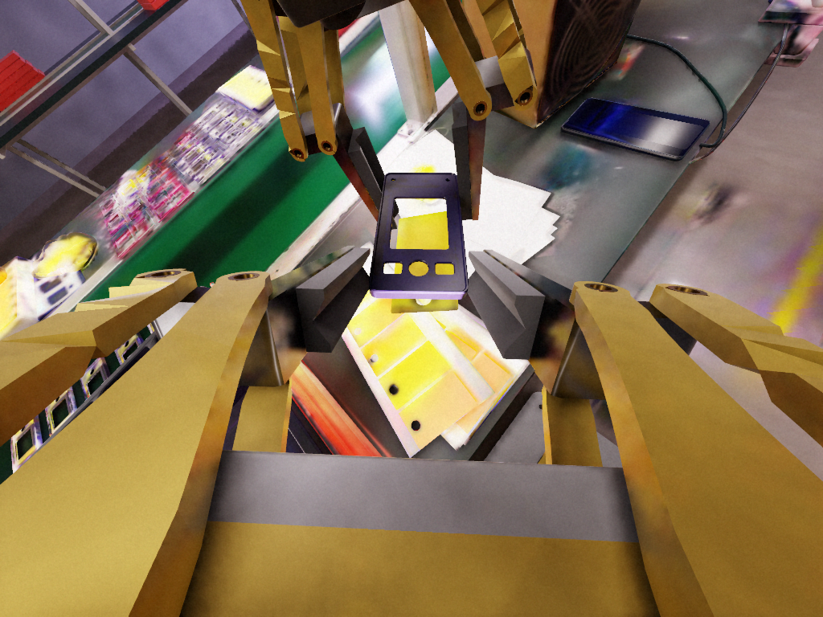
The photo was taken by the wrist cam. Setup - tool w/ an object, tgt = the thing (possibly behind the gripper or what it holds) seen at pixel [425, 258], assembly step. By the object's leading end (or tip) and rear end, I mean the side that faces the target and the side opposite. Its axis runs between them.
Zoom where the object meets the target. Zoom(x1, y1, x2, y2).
zoom(290, 60, 590, 360)
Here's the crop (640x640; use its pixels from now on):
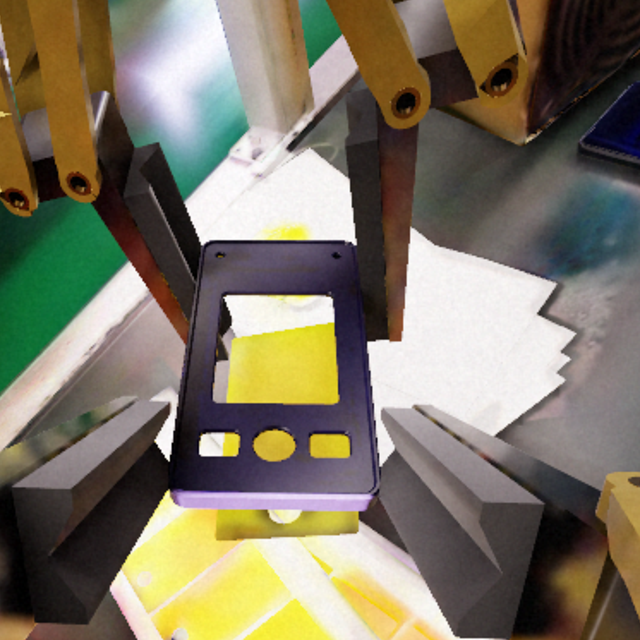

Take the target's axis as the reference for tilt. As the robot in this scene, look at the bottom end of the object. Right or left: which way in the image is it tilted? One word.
left

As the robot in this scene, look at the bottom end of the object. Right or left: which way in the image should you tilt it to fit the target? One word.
right

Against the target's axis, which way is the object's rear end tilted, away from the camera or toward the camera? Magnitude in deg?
Away, 3.1 deg

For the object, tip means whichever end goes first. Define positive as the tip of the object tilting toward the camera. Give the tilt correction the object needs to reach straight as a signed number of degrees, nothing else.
-3.1

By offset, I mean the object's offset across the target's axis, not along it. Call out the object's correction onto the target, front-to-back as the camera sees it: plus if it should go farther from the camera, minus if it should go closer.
-6.8 mm

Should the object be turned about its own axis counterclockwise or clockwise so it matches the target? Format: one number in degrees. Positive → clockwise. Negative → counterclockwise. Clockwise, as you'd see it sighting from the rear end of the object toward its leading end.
2.7

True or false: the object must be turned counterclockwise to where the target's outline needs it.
False
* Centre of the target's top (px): (288,424)
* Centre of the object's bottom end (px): (276,363)
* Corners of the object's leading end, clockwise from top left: (202,255), (354,257), (379,513), (167,509)
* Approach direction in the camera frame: [0.27, 0.36, 0.89]
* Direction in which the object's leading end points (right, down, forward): [0.01, 0.49, 0.87]
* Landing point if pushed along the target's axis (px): (291,404)
